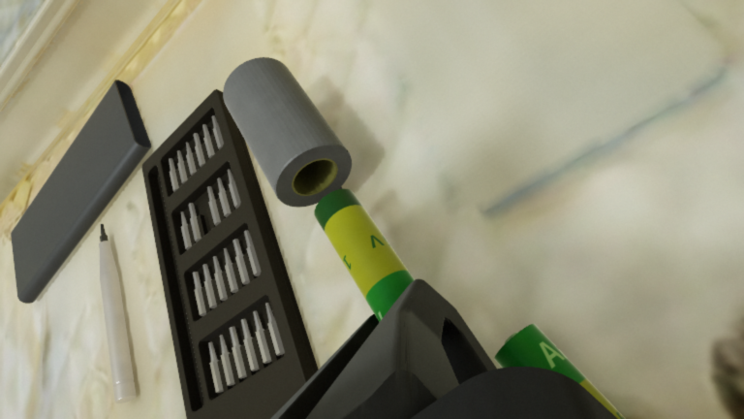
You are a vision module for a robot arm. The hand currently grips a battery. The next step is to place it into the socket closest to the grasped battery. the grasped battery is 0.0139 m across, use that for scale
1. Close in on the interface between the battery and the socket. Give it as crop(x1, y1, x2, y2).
crop(180, 70, 410, 300)
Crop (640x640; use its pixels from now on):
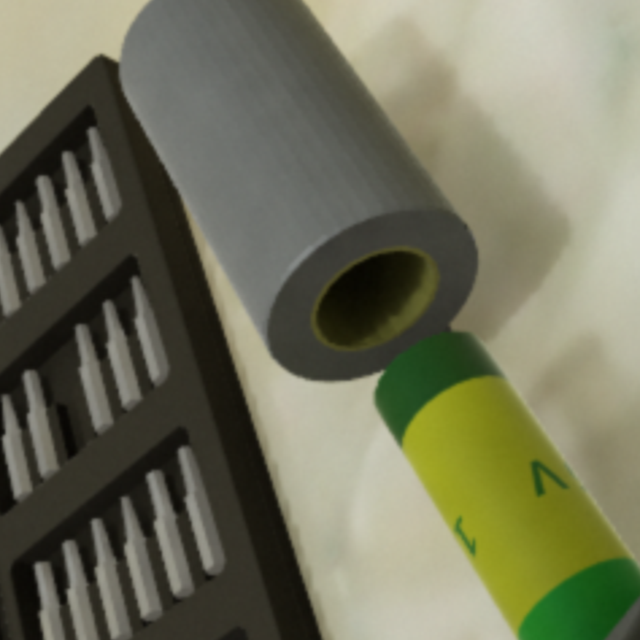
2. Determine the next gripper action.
It's lined up and straight, so push it straight in.
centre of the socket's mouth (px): (376, 300)
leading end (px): (429, 375)
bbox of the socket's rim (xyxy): [316, 250, 434, 347]
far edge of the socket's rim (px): (397, 332)
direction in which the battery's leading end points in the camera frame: [-0.50, -0.70, 0.52]
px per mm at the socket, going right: 8.7
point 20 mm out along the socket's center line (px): (456, 425)
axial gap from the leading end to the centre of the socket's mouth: 0.0125 m
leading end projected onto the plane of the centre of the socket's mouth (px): (380, 299)
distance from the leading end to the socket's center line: 0.0005 m
